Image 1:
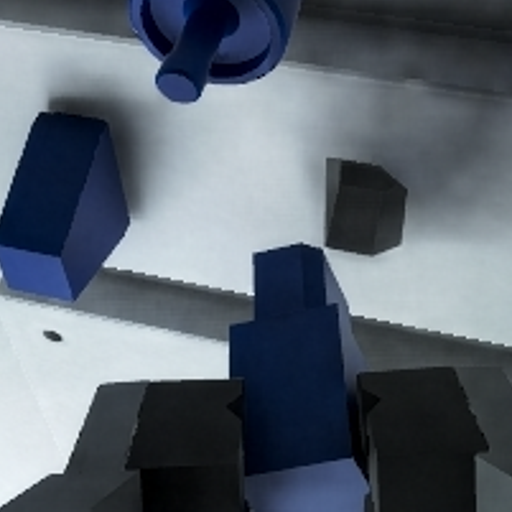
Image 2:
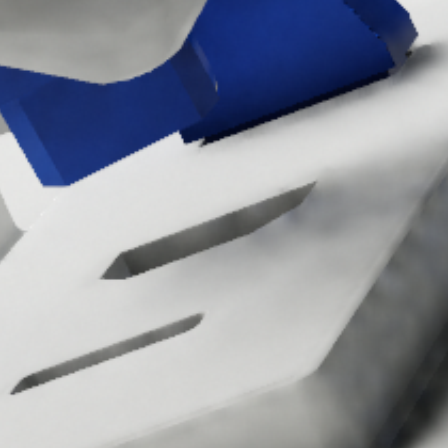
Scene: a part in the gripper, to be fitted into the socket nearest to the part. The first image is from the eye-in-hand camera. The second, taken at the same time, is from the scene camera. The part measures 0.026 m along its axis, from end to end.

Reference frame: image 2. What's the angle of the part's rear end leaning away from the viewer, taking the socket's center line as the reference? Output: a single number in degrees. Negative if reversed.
-15
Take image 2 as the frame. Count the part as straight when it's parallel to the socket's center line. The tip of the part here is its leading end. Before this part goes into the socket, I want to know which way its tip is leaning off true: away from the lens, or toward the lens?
Away from the lens
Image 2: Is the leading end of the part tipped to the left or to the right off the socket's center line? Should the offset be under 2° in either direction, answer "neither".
right
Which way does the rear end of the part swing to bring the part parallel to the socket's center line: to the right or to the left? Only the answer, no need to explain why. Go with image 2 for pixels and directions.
right
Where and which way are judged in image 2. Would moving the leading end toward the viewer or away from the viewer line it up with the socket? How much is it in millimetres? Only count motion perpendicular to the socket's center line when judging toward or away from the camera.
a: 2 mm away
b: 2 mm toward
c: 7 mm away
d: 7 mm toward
d
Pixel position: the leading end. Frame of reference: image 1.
(304, 284)
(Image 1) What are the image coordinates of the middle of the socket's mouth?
(361, 210)
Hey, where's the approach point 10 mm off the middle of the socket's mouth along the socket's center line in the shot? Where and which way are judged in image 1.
(348, 278)
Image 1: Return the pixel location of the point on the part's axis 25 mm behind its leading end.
(318, 499)
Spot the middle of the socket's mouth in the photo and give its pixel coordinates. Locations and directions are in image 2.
(206, 233)
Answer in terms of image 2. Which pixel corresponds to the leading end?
(129, 132)
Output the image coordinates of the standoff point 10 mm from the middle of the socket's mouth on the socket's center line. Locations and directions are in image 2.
(157, 124)
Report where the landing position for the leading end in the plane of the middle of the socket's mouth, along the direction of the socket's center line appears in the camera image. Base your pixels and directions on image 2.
(173, 229)
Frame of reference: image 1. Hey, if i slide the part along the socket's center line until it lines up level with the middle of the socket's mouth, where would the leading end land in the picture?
(318, 225)
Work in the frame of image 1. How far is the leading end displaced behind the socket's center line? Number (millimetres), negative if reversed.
5
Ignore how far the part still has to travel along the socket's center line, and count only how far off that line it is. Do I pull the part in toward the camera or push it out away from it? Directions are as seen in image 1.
Pull it in toward the camera, 5 mm.
